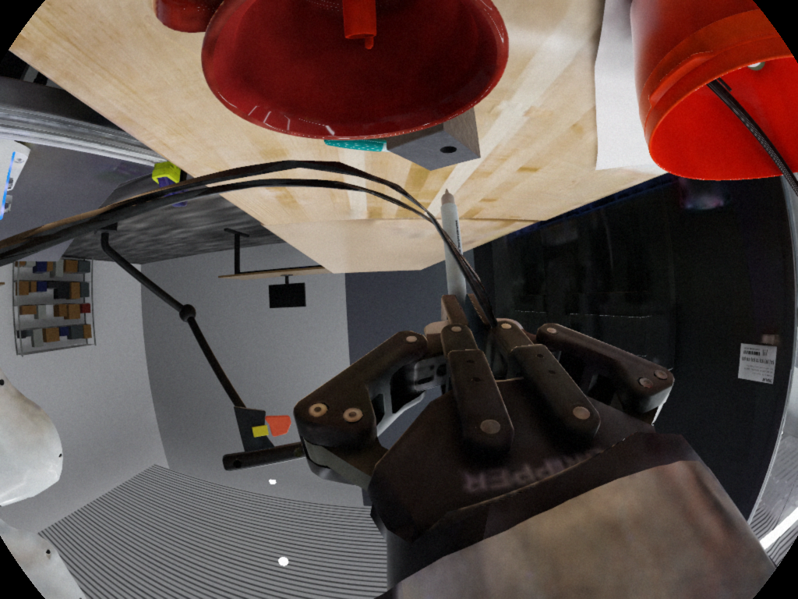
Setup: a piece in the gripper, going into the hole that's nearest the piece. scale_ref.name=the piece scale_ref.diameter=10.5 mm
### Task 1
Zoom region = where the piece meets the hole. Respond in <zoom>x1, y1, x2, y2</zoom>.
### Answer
<zoom>360, 120, 490, 250</zoom>
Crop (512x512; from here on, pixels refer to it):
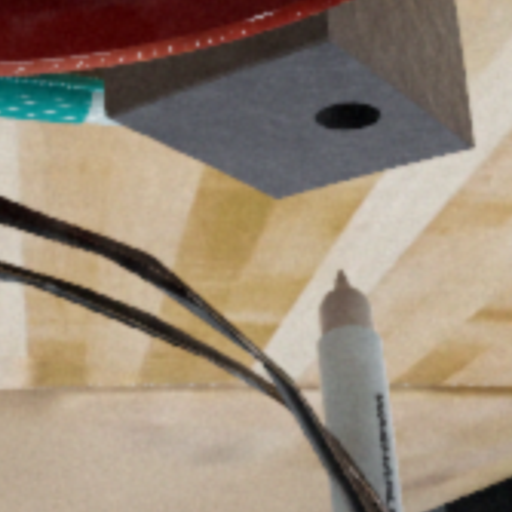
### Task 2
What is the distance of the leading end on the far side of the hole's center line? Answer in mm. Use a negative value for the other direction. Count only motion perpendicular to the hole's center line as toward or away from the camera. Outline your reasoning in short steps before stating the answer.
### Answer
Leading end at (340, 271), hole at (347, 116)
Gap along the axis ≈ 27.1 mm
Pushed straight in, it lands at (327, 123)
Its miss has a component of 5.3 px away from the camera
Scale that way ≈ 2.43 px/mm
Offset = 5.3 / 2.43 = 2.2 mm
Final answer: +2.2
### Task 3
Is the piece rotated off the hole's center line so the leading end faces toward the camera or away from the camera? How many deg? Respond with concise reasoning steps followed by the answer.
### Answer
If it were straight, the piece would be seen about 72° from end-on
It's seen about 53° from end-on
Its tail end leans 72 - 53 = 19° toward the camera, so its leading end points away from the camera
Final answer: Away, 19 deg
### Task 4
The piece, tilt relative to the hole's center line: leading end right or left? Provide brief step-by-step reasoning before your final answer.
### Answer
Leading end at (340, 271)
30 mm back along its center line: (358, 426)
If it were straight, that would be at (352, 449)
The difference has a component of 7.3 px right
At about 6.4 px/mm, that's 7.3 / 6.4 = 1.1 mm
Its tail end leans asin(1.1 / 30) = 2° that way, so its leading end points left
Final answer: Left
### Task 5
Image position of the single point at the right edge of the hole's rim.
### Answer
(380, 114)
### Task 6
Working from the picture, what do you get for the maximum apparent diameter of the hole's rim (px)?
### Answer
66 px
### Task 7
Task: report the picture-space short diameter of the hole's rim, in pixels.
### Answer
27 px
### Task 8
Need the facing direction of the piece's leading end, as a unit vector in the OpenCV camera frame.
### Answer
[-0.02, -0.95, 0.31]
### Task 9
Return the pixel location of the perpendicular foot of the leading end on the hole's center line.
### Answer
(361, 265)
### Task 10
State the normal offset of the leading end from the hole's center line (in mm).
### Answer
4.1 mm
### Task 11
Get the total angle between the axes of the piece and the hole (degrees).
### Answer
19 deg
